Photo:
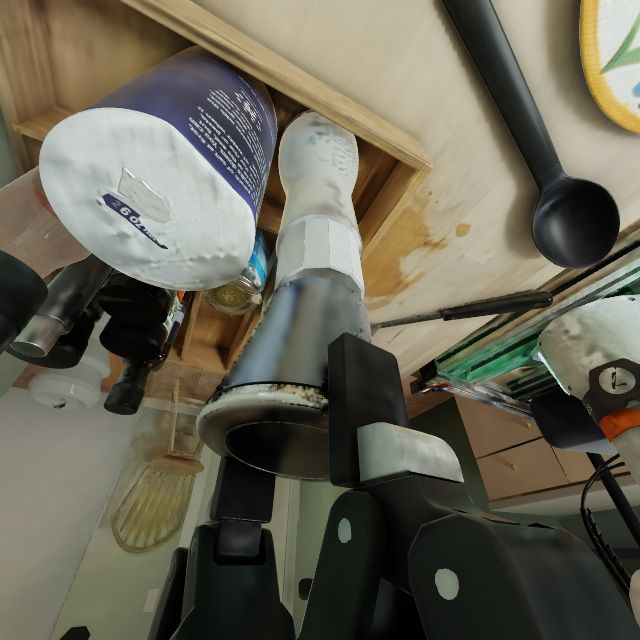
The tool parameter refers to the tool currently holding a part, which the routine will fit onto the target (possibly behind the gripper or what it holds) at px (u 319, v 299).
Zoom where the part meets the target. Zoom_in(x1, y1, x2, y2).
zoom_in(160, 210, 450, 500)
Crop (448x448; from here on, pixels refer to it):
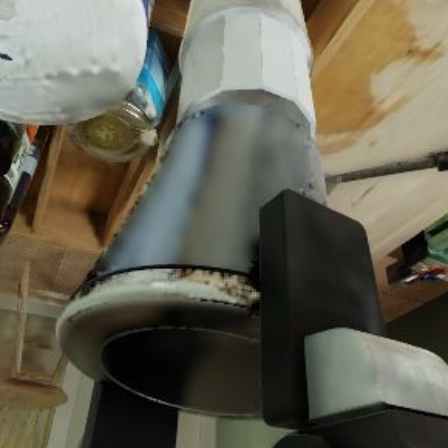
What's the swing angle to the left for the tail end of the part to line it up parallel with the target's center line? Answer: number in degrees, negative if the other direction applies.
-7
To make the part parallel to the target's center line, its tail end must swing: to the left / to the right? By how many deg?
right, 7°
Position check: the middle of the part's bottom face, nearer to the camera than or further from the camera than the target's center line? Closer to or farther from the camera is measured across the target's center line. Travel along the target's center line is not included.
further
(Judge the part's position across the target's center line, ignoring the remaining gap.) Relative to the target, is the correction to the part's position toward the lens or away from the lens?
Toward the lens
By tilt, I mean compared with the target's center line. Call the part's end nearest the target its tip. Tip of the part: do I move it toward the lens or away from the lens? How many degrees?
Toward the lens, 4°
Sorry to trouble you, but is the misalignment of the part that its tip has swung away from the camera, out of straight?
Yes
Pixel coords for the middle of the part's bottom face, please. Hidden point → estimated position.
(242,166)
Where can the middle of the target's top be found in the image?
(246,138)
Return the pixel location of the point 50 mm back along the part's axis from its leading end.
(217,323)
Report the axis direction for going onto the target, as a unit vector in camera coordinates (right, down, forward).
[-0.01, -0.77, 0.64]
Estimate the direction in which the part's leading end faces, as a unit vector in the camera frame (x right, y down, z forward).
[0.11, -0.71, 0.69]
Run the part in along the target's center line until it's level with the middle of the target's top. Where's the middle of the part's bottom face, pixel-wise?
(242,153)
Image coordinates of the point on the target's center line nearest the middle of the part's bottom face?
(246,152)
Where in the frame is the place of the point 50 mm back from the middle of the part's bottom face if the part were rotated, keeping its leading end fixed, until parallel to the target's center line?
(243,331)
